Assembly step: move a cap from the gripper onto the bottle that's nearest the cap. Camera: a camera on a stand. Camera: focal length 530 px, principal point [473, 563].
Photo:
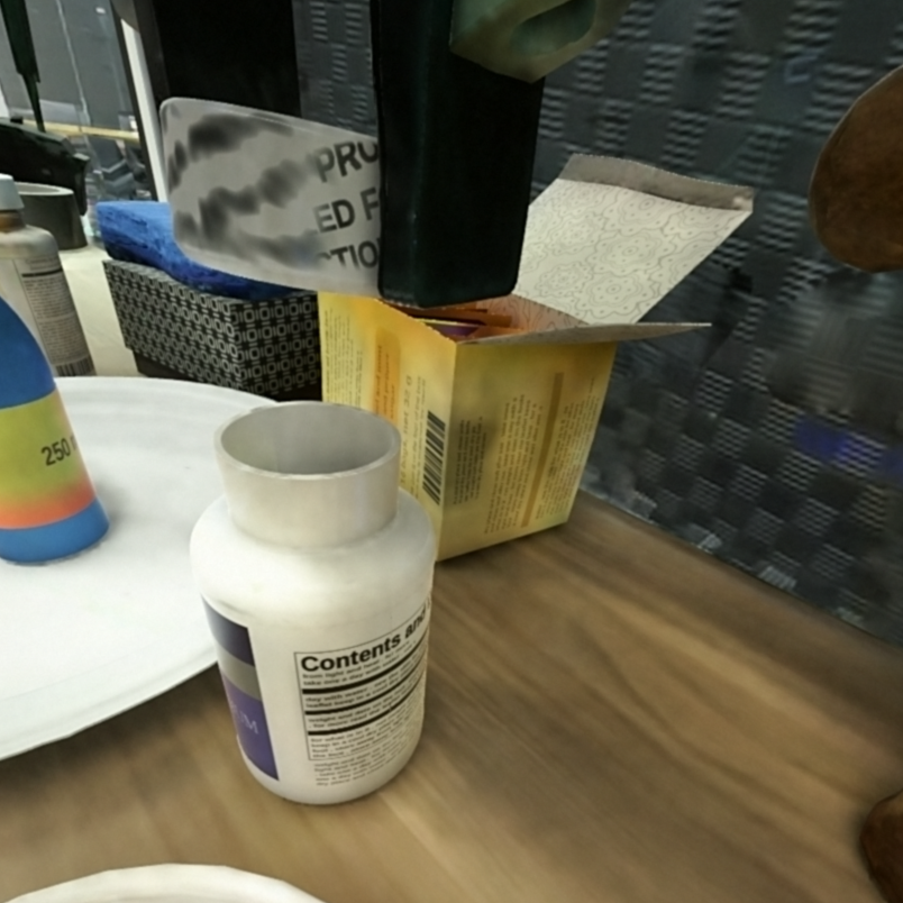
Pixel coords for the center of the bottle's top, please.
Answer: [310, 434]

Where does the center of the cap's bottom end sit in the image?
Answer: [318, 274]

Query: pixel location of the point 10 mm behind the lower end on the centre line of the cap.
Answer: [319, 196]

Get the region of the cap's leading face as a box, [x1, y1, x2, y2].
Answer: [176, 249, 441, 302]

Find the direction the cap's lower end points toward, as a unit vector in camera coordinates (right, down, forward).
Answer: [-0.17, 0.83, 0.53]

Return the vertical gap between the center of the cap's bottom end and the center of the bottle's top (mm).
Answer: 24 mm

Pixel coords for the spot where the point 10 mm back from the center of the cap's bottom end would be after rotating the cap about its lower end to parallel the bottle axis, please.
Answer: [313, 195]

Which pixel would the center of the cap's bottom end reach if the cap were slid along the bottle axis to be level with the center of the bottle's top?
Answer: [327, 423]

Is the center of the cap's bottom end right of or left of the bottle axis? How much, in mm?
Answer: Right, 3 mm

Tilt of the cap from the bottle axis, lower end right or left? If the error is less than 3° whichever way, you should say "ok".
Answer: Left

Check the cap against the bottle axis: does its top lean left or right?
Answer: Right

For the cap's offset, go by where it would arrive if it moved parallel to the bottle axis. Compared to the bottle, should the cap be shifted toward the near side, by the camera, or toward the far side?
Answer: Toward the near side, 5 mm.

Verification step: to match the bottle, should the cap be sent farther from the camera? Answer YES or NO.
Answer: NO

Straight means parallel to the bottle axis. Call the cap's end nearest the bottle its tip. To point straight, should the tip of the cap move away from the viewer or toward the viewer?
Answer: away
